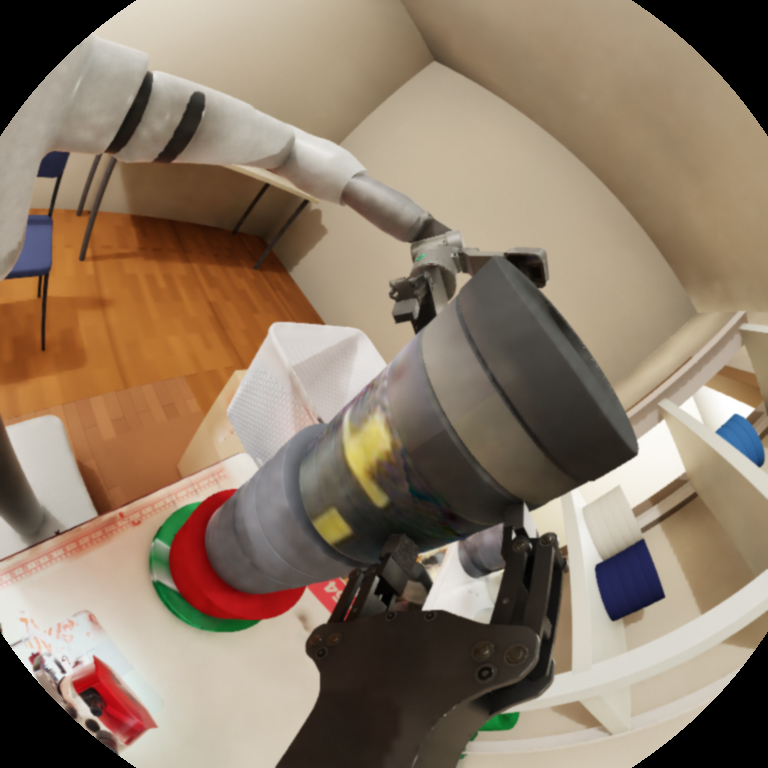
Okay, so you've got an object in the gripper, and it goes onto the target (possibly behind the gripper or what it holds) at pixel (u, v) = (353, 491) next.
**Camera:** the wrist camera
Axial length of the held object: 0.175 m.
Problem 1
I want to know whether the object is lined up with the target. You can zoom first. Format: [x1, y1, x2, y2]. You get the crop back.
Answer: [190, 280, 610, 700]
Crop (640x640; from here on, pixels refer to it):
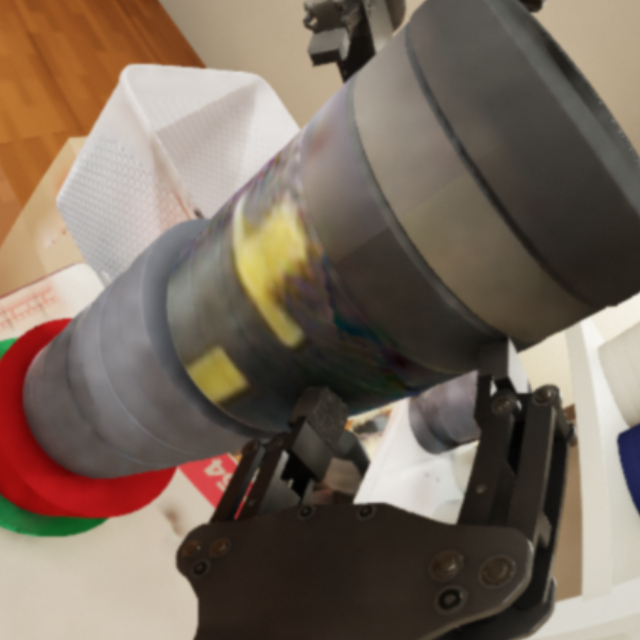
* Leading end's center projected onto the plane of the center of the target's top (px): (252, 332)
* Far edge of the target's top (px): (308, 287)
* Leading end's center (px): (272, 320)
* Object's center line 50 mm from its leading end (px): (336, 281)
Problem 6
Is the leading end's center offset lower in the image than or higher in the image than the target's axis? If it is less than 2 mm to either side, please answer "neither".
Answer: Lower
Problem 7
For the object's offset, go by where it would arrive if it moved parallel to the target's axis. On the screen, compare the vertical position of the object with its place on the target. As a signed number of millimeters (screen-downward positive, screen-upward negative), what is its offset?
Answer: +5.6 mm
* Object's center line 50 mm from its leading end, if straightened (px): (347, 276)
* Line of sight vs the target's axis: 47.8°
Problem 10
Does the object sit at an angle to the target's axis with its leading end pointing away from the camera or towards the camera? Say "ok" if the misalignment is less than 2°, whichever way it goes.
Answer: Away
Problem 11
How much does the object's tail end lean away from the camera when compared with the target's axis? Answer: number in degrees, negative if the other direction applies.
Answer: -10.4
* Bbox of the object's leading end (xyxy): [165, 221, 357, 432]
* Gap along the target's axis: 15.5 mm
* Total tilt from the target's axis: 10.4°
